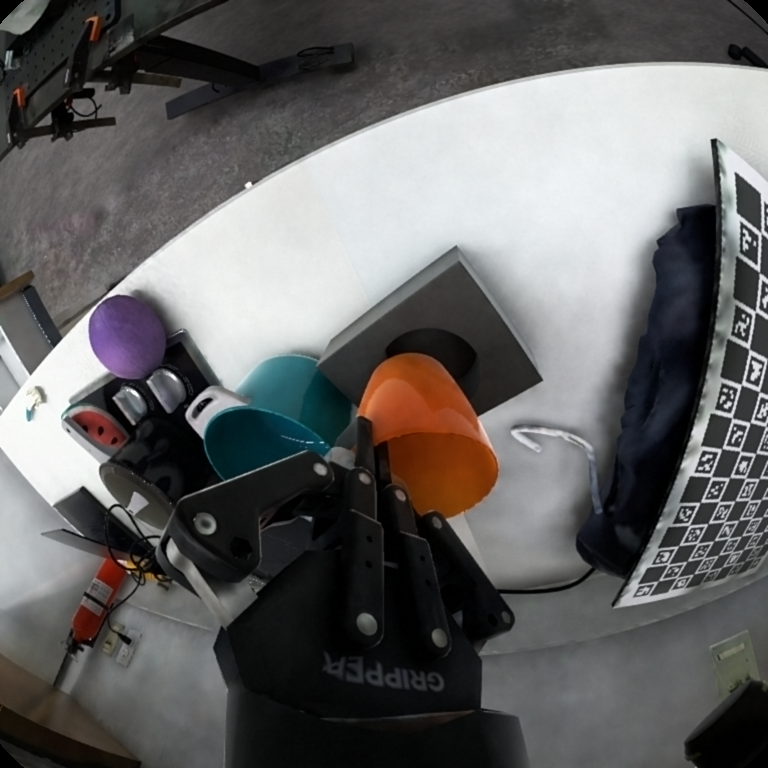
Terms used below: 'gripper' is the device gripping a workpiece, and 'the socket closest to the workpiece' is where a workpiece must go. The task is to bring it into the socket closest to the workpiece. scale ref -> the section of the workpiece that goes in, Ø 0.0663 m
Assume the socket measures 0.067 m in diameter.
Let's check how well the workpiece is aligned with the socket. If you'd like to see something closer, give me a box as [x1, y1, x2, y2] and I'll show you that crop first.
[320, 280, 550, 510]
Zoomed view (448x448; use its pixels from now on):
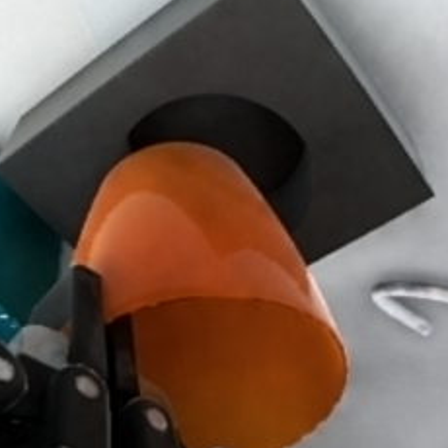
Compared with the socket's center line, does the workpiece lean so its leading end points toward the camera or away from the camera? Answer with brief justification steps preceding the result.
If it were straight, the workpiece would be seen about 35° from end-on
It's seen about 39° from end-on
Its tail end leans 39 - 35 = 4° away from the camera, so its leading end points toward the camera
Answer: Toward
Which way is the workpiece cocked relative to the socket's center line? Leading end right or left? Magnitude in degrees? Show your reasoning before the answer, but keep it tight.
Leading end at [173, 205]
50 mm back along its center line: [188, 317]
If it were straight, that would be at [158, 308]
The difference has a component of 31.2 px right
At about 3.6 px/mm, that's 31.2 / 3.6 = 8.7 mm
Its tail end leans asin(8.7 / 50) = 10° that way, so its leading end points left
Answer: Left, 10 deg
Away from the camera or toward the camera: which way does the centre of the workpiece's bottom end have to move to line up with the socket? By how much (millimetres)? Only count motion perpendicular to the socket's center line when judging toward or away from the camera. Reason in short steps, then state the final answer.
Leading end at [173, 205], socket at [213, 185]
Gap along the axis ≈ 4.5 mm
Pushed straight in, it lands at [174, 197]
Its miss has a component of 16.7 px away from the camera
Scale that way ≈ 2.49 px/mm
Offset = 16.7 / 2.49 = 6.7 mm
Answer: Toward, 6.7 mm
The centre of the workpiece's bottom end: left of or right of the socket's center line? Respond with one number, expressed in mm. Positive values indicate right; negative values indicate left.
-12.5
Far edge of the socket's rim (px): [203, 262]
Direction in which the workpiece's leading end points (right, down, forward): [-0.03, -0.62, 0.78]
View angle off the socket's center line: 33 deg
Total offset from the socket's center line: 14.1 mm
